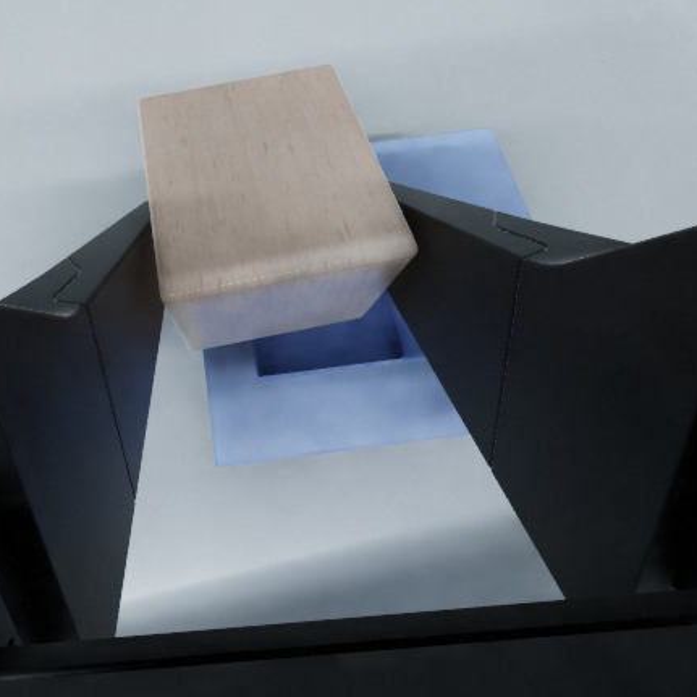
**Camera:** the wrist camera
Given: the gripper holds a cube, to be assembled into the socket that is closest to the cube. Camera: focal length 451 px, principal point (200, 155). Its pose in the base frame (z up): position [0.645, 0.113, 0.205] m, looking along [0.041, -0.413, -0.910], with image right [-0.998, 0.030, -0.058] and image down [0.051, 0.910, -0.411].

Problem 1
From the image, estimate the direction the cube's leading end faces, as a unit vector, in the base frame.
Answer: [-0.02, 0.16, -0.99]
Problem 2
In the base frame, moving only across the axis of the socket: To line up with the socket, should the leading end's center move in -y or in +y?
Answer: +y
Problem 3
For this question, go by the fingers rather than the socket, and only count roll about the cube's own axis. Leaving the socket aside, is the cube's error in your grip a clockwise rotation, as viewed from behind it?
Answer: No
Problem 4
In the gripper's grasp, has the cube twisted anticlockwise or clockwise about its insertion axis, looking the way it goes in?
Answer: Anticlockwise
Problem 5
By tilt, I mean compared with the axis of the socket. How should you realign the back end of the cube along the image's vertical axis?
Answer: Tilt it down
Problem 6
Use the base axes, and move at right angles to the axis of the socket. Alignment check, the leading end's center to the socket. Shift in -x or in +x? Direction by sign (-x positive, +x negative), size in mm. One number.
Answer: 21.6
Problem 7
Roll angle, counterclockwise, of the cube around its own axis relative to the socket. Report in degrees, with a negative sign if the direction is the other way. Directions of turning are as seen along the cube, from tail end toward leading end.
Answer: 3.6
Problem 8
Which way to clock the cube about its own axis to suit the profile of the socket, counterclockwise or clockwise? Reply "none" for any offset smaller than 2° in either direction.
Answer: Clockwise
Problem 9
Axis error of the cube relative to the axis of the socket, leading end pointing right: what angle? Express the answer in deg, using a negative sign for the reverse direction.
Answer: 1.4
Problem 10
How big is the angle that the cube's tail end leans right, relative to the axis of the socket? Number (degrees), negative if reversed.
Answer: -1.4
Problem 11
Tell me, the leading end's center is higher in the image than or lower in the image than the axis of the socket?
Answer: Higher
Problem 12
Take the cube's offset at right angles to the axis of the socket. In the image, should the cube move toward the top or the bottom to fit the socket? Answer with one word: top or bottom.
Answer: bottom
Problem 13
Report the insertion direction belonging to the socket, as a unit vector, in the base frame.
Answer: [0.00, 0.00, -1.00]
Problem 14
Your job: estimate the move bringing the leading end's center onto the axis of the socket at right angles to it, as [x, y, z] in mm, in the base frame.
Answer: [-21.6, 5.5, 0.0]
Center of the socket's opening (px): (327, 274)
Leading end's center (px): (255, 249)
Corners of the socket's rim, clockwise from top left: (231, 203), (386, 182), (441, 357), (258, 381)
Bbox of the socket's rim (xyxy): [231, 182, 441, 381]
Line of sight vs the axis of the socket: 15.1°
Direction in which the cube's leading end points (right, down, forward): [0.08, 0.55, 0.83]
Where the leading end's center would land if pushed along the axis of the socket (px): (253, 258)
